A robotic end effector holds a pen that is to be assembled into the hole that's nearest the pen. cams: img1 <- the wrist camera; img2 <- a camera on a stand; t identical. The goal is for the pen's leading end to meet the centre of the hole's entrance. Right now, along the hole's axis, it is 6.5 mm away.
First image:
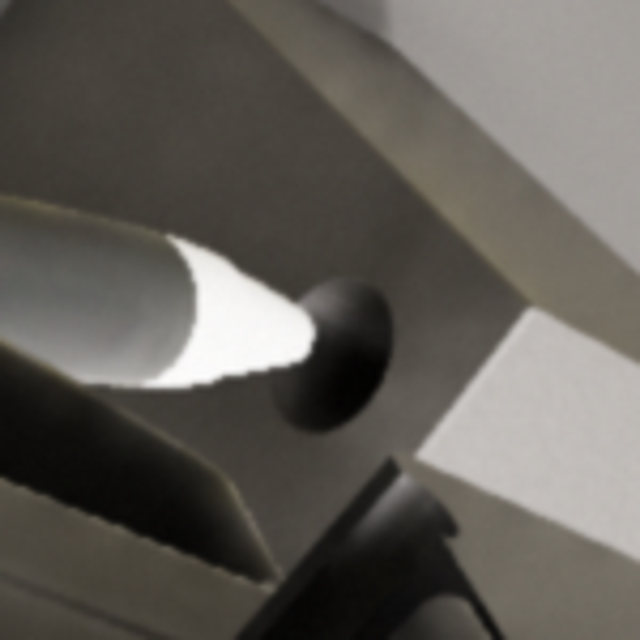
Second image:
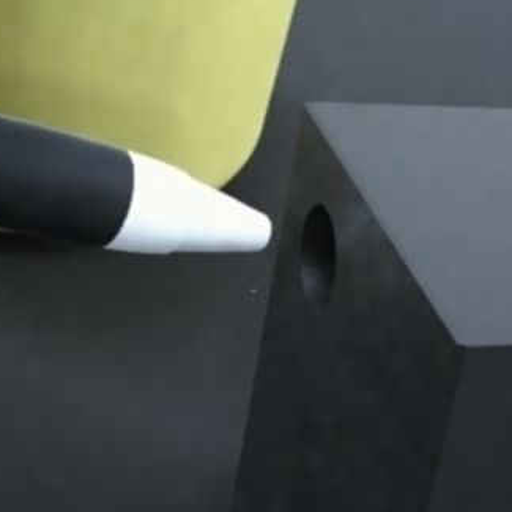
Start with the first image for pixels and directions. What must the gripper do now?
Tilt the pen's rear end 10° up in the image and 14° away from the camera, pivoting on its leading end. Shift the pen 2.7 mm away from the camera. Then guide it straight in.

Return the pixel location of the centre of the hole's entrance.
[330, 354]

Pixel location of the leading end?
[292, 334]

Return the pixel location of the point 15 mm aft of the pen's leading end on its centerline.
[165, 312]

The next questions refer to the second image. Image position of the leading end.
[262, 233]

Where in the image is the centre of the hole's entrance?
[317, 257]

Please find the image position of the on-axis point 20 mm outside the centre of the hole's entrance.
[138, 258]

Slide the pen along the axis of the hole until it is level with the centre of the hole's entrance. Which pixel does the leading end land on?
[319, 234]

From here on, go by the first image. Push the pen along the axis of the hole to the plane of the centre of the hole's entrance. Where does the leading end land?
[353, 365]
